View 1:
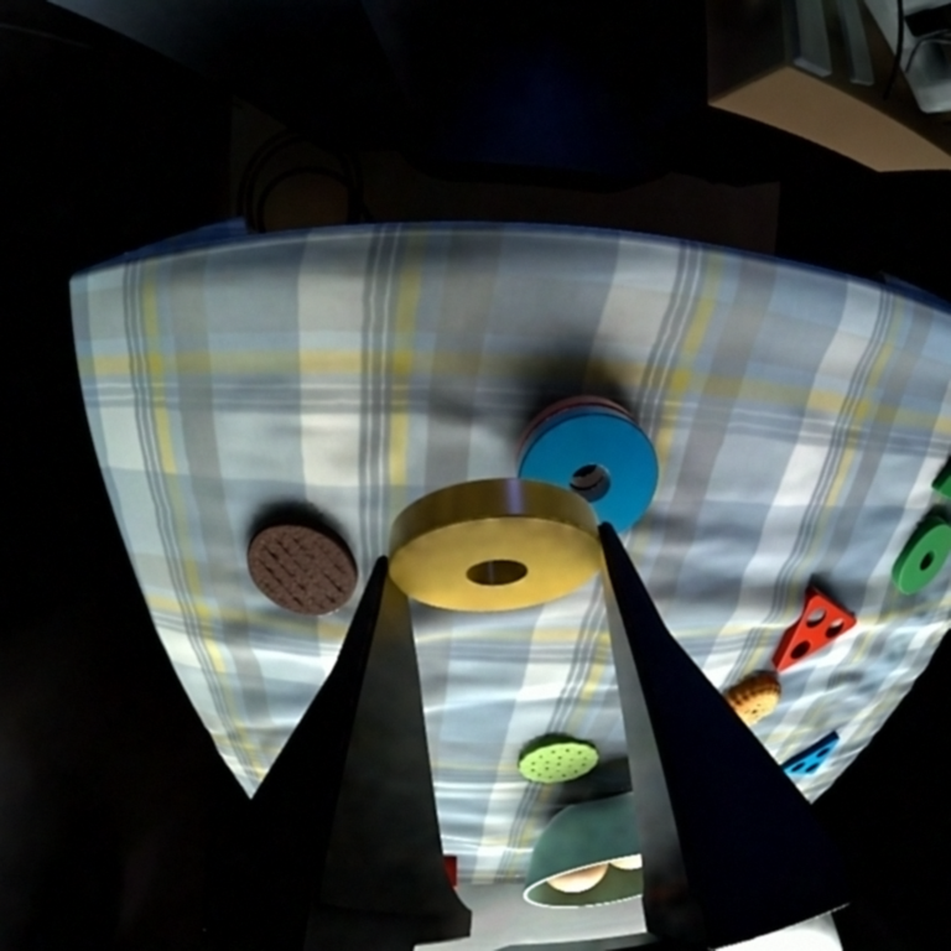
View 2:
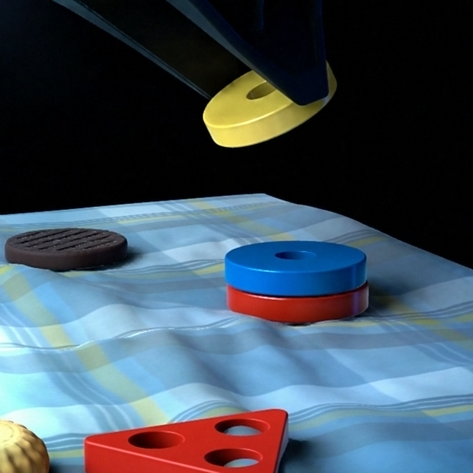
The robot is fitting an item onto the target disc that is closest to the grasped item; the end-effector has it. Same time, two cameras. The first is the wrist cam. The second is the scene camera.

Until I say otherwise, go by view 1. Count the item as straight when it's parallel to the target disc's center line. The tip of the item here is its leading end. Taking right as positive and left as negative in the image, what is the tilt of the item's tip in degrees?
7°
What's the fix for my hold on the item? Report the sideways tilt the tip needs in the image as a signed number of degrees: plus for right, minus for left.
-7°
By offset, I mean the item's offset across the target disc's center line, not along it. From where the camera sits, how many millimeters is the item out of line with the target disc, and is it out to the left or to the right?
27.3 mm, to the left
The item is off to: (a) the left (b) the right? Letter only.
a
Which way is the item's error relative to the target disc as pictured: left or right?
Left
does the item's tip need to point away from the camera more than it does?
yes
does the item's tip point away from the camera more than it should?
no
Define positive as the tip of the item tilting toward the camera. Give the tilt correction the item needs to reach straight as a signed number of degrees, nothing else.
-27
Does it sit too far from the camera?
No.
